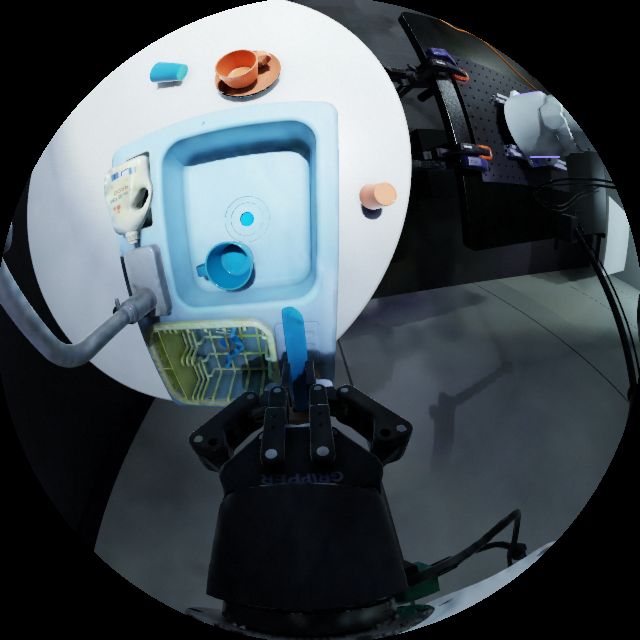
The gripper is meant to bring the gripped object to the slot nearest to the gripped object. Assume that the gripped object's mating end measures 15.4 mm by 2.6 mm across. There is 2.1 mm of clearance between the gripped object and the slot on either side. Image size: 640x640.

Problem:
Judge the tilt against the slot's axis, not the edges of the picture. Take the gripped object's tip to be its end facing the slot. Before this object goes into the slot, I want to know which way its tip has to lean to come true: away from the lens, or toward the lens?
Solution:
Away from the lens

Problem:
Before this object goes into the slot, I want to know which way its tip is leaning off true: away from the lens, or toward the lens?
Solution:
Toward the lens

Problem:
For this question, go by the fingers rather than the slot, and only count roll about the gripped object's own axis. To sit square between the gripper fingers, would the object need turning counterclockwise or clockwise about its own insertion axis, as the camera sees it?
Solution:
Clockwise

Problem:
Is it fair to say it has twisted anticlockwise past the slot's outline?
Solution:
Yes

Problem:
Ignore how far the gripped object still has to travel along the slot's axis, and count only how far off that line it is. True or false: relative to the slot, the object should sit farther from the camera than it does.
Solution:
True

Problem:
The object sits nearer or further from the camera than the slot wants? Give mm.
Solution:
Nearer, 4.0 mm.
